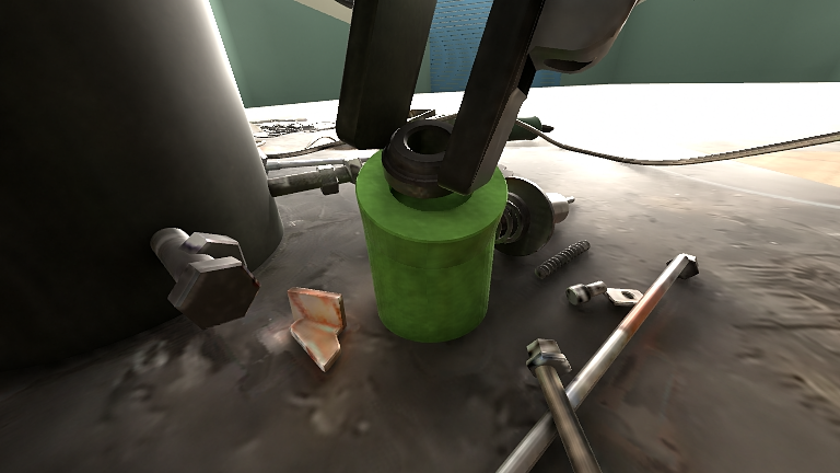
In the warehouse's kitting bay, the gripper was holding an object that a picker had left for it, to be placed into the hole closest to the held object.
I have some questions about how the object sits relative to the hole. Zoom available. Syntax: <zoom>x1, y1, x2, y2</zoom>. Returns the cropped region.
<zoom>330, 70, 530, 270</zoom>
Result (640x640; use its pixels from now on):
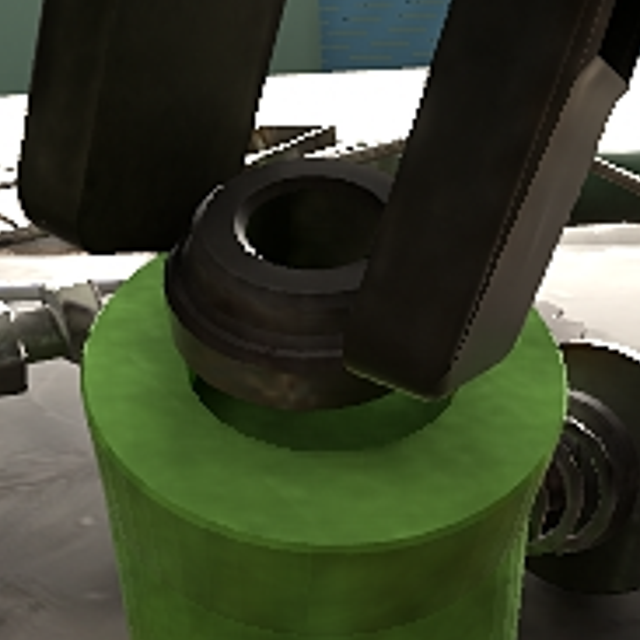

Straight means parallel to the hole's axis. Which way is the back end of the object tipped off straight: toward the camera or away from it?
The back end is tipped toward the camera.

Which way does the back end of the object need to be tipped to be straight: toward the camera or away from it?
The back end needs to be tipped away from the camera.

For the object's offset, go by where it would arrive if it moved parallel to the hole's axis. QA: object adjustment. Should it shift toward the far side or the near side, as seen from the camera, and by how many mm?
Near side, 0.7 mm

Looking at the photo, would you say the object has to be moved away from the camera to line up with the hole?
No
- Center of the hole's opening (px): (324, 352)
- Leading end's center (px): (310, 315)
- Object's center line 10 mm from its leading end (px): (312, 221)
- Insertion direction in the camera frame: [-0.02, 0.60, 0.80]
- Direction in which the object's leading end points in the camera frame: [0.01, 0.56, 0.83]
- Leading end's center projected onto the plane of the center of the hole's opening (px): (308, 346)
